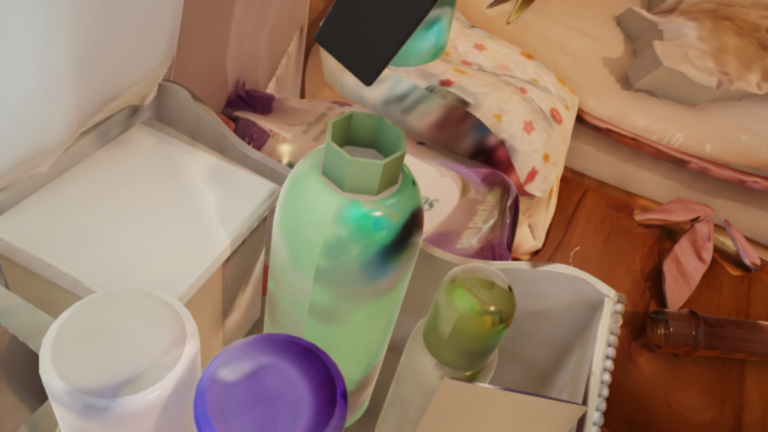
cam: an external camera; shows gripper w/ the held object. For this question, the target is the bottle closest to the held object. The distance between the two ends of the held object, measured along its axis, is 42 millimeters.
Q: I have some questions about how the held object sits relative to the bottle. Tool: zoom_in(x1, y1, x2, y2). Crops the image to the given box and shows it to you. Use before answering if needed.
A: zoom_in(250, 0, 470, 220)
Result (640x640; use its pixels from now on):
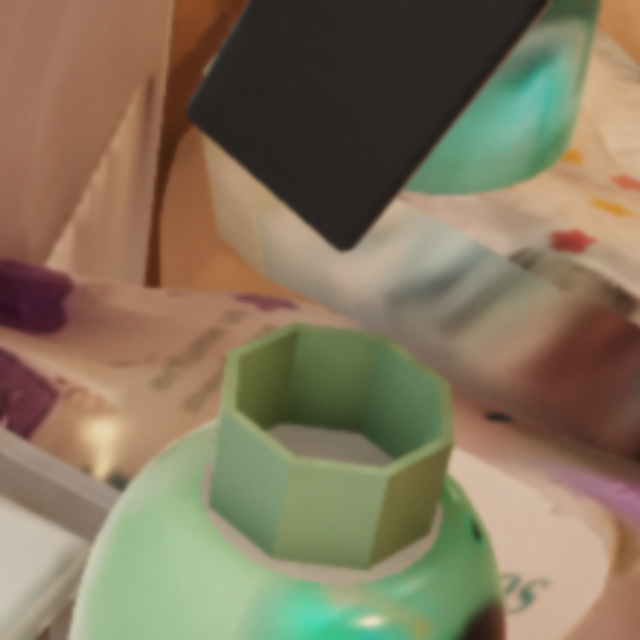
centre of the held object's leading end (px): (423, 107)
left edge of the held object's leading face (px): (271, 83)
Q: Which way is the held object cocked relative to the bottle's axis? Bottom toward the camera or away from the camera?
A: away
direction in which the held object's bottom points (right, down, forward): [-0.10, 0.67, 0.74]
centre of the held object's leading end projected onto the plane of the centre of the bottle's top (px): (377, 322)
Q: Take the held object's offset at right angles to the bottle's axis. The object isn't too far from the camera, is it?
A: Yes, it is.
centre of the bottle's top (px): (339, 395)
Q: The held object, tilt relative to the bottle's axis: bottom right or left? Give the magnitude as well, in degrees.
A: right, 4°
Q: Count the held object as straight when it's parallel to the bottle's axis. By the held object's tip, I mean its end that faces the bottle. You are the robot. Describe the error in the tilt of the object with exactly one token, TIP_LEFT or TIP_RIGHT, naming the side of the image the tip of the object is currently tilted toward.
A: TIP_RIGHT
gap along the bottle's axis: 28.8 mm
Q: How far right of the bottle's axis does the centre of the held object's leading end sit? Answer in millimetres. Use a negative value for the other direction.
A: 2.5
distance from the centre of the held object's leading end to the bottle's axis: 15.8 mm
